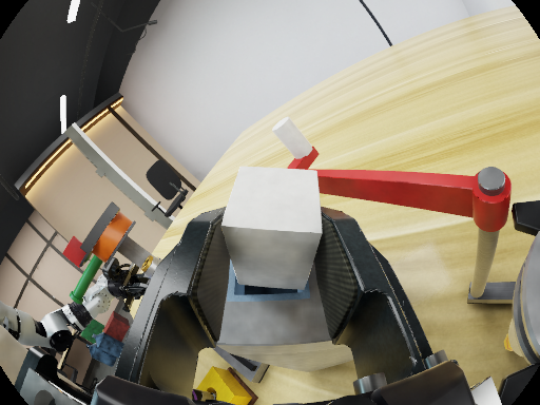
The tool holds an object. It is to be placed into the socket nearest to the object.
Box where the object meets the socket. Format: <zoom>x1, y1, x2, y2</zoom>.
<zoom>220, 190, 370, 340</zoom>
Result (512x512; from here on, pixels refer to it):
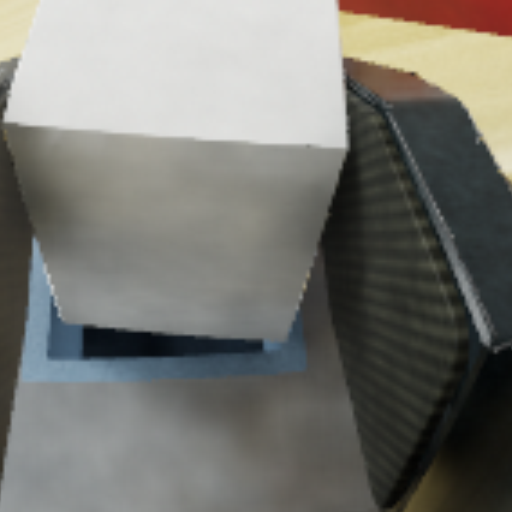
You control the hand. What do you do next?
Swing the object's tail end 3° left and 2° farther from the camera, pivoting on its leading end. Roll it 7° counterclockwise, as seen from its tail end. Shift the object 3.7 mm left and 1.4 mm closer to the camera. Then push it straight in.
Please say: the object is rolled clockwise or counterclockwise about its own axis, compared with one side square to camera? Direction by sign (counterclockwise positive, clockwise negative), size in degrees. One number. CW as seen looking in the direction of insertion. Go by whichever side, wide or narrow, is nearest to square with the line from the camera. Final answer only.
-4
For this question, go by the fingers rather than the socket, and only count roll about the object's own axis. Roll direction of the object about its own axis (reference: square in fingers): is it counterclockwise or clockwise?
Clockwise
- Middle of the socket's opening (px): (161, 257)
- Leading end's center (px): (183, 238)
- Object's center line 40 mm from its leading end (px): (186, 49)
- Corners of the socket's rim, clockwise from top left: (61, 176), (259, 165), (280, 350), (46, 359)
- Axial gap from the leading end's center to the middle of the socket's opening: 2.5 mm
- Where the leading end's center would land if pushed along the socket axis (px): (184, 247)
